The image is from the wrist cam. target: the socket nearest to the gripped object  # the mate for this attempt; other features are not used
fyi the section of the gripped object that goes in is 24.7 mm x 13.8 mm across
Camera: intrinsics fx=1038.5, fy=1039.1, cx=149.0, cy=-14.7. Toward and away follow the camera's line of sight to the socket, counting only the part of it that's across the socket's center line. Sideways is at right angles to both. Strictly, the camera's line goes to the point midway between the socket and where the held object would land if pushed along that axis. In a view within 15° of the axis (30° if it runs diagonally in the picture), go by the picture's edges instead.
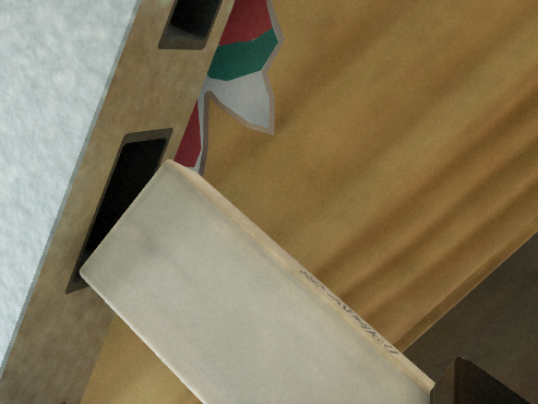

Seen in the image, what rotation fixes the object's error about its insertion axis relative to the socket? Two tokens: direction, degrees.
anticlockwise 16
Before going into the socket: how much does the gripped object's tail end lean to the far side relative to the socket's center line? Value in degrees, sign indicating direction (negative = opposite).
-1
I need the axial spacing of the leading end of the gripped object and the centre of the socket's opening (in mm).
5.1
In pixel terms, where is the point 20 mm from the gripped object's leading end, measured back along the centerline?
(219, 298)
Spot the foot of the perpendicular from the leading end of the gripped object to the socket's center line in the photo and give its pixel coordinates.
(143, 222)
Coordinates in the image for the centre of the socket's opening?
(120, 208)
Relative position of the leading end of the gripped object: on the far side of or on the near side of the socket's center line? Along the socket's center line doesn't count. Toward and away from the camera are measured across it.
Near side
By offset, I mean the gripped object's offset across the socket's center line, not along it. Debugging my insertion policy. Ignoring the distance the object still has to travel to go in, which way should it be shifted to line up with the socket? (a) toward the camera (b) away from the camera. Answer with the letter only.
b
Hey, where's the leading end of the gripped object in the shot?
(137, 219)
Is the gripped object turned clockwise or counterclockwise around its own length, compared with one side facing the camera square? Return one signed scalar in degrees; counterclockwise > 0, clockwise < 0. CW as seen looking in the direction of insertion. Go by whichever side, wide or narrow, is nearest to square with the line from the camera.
+10
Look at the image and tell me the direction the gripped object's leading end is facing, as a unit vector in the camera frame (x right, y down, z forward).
[-0.67, -0.52, 0.52]
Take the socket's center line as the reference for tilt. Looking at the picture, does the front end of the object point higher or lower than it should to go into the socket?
higher
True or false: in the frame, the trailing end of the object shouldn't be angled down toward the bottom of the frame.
True
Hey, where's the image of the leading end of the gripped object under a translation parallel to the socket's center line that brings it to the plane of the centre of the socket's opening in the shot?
(114, 206)
